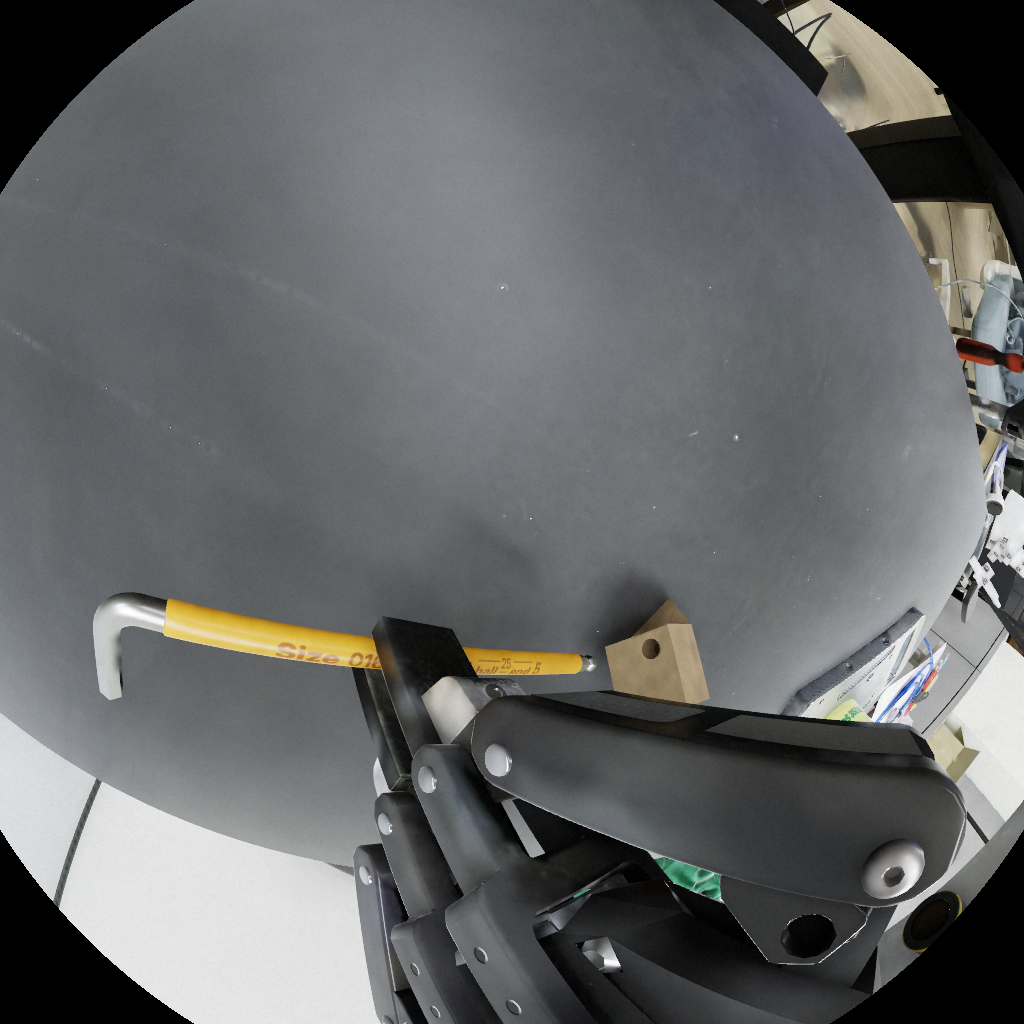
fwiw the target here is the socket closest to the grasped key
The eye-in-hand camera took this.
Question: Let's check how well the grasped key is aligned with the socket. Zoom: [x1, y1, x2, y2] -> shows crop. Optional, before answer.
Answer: [540, 590, 700, 750]
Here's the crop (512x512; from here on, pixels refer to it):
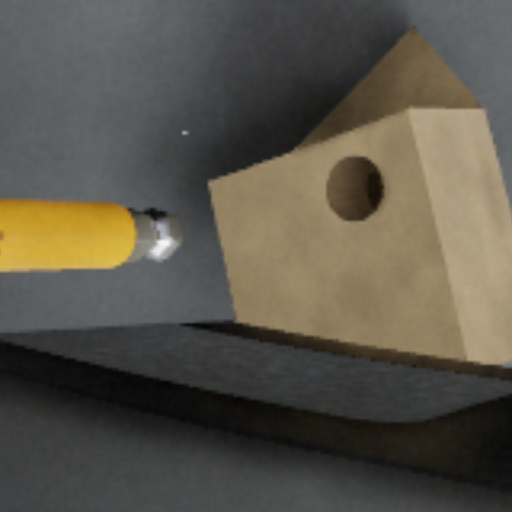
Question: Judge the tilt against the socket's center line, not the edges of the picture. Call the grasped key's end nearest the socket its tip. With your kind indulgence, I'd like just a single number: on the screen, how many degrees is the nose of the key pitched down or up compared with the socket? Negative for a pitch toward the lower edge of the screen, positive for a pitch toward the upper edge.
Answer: -2°
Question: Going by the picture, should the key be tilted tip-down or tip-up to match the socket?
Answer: tip-up
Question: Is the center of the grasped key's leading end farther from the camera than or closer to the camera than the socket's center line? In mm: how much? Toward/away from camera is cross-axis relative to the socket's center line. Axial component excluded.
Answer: 9 mm farther
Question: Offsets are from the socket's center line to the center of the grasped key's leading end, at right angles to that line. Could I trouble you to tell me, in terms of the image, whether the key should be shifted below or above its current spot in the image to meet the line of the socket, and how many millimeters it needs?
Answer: Above, 4 mm
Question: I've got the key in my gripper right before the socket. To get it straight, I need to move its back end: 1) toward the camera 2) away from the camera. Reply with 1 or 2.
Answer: 2
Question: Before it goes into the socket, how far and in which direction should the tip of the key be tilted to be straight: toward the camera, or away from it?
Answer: 5° toward the camera
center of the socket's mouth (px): [354, 188]
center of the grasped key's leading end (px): [165, 234]
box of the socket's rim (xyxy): [326, 155, 383, 221]
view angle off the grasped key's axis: 34°
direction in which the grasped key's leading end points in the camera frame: [0.70, 0.27, 0.66]
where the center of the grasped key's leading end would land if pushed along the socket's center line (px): [302, 223]
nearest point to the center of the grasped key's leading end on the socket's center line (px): [222, 195]
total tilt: 5°
